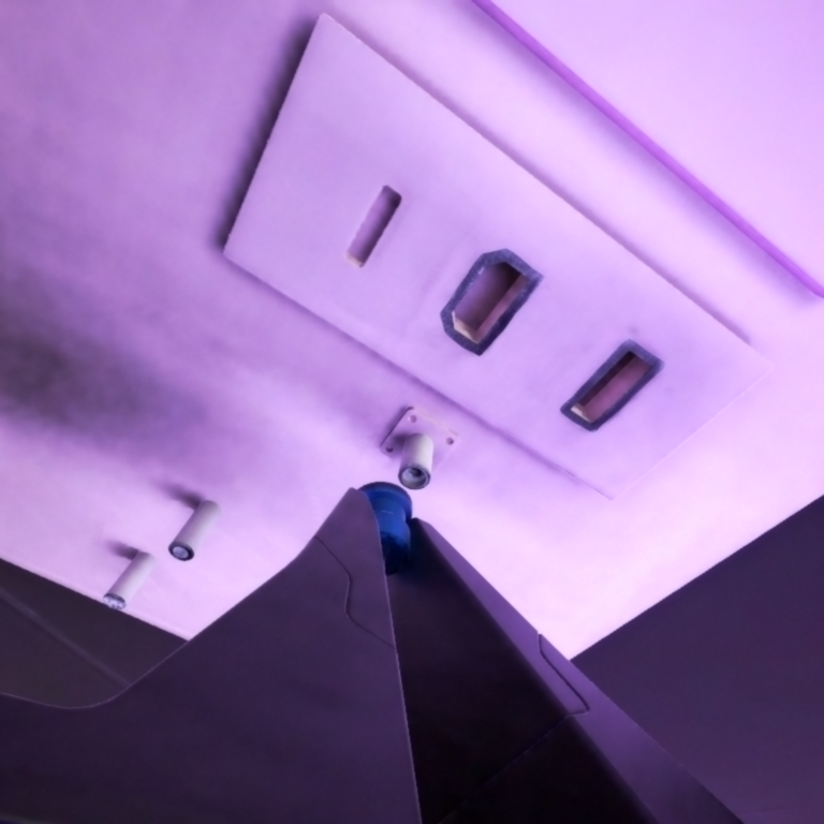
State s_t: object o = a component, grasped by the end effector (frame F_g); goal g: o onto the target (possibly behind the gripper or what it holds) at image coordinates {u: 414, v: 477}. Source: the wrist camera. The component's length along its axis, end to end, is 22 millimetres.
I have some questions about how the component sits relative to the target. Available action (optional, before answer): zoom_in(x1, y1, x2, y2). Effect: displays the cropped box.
zoom_in(330, 420, 480, 570)
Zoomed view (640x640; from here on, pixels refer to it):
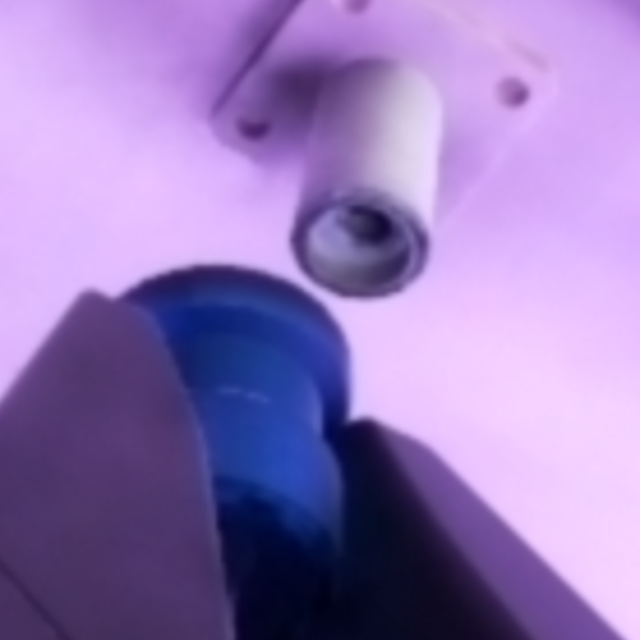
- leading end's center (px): [219, 361]
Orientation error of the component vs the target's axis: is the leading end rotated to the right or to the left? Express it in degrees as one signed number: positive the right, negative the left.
-6
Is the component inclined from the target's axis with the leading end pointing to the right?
no
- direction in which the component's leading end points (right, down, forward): [0.00, -0.51, 0.86]
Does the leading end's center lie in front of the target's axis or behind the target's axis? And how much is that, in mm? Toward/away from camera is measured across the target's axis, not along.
4 mm in front
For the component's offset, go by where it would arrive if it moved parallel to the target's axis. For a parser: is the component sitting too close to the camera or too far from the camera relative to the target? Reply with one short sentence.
It is too close to the camera.
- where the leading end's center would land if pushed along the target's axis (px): [260, 179]
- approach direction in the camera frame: [0.09, -0.50, 0.86]
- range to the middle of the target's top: 12.0 cm
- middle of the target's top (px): [359, 248]
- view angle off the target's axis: 38°
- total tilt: 6°
